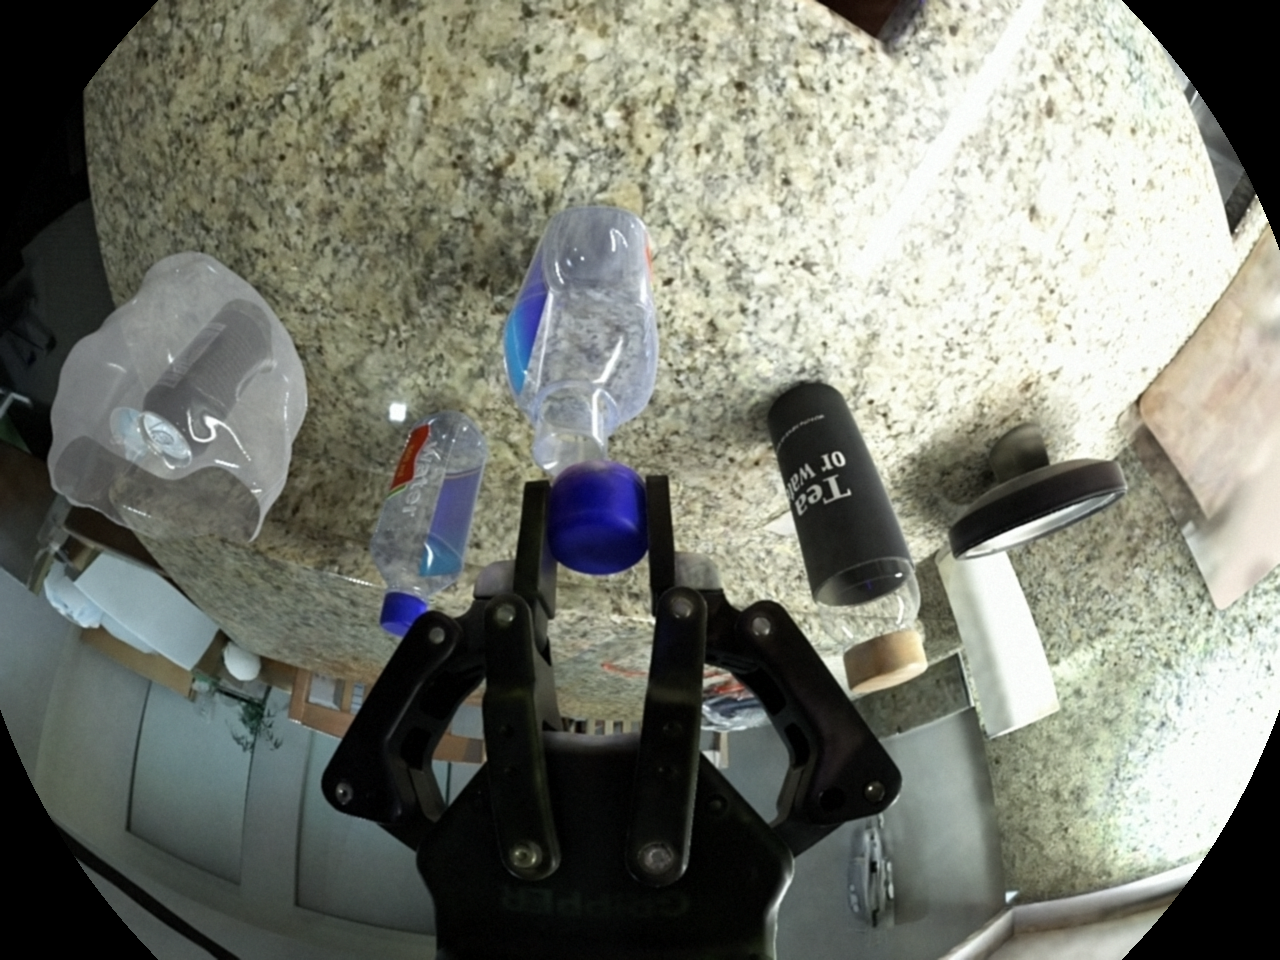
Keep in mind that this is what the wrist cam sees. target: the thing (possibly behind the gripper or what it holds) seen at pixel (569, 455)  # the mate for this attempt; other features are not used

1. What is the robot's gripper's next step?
Tilt the gripped cap's back end 6° farther from the camera, pivoting on its leading end. Move the gripped cap 10 mm left and 2 mm closer to the camera. Then slide it straight on.
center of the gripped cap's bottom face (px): [599, 495]
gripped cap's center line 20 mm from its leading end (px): [597, 546]
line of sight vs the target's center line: 48°
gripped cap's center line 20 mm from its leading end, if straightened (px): [597, 550]
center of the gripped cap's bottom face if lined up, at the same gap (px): [566, 490]
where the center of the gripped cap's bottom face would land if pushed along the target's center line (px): [600, 461]
